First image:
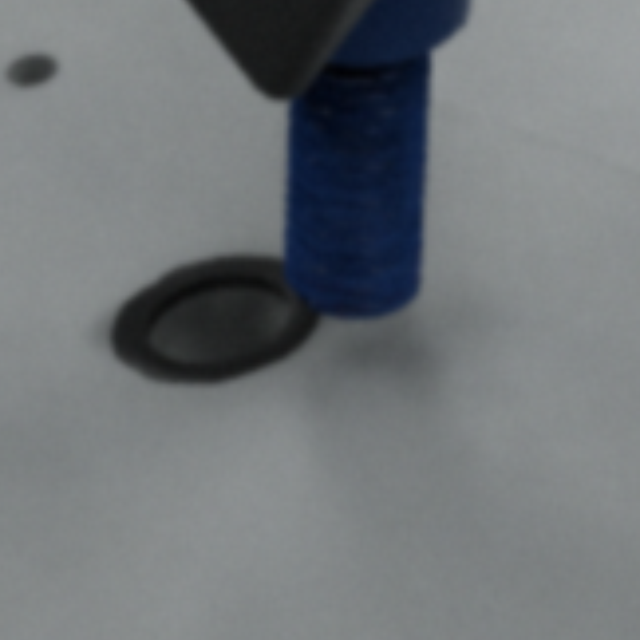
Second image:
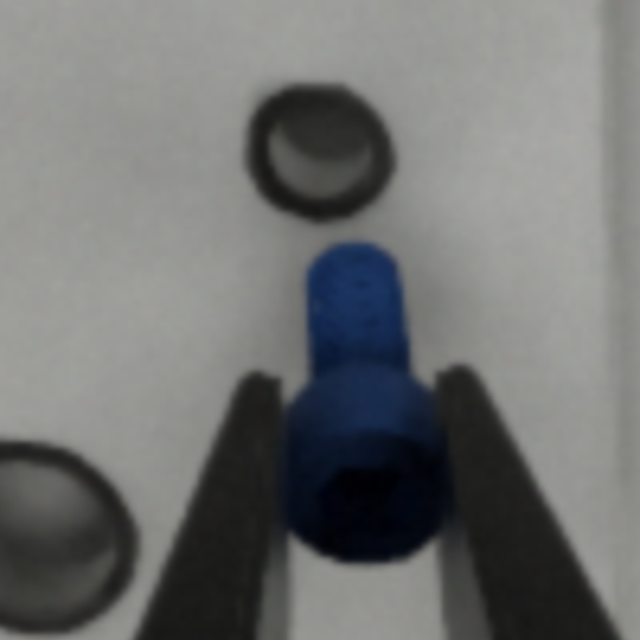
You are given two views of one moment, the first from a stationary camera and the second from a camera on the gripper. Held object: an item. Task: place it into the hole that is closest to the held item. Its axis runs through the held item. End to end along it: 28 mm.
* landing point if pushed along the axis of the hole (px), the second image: (357, 256)
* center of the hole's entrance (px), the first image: (218, 318)
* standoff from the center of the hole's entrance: 5 mm
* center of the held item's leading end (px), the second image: (353, 278)
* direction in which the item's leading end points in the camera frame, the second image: [-0.01, -0.52, 0.85]
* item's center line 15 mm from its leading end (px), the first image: (350, 76)
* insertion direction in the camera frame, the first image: [0.19, 0.80, 0.56]
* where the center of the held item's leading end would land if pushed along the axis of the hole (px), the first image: (366, 342)
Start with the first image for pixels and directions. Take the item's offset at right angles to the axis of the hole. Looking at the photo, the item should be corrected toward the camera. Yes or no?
No
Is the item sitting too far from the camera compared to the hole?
No
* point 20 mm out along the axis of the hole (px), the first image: (155, 45)
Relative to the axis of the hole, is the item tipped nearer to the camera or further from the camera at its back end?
nearer
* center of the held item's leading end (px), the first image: (352, 278)
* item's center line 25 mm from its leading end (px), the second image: (359, 465)
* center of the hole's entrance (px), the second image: (318, 153)
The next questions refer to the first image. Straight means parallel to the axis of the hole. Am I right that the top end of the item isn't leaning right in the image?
No
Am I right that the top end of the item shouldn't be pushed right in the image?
Yes
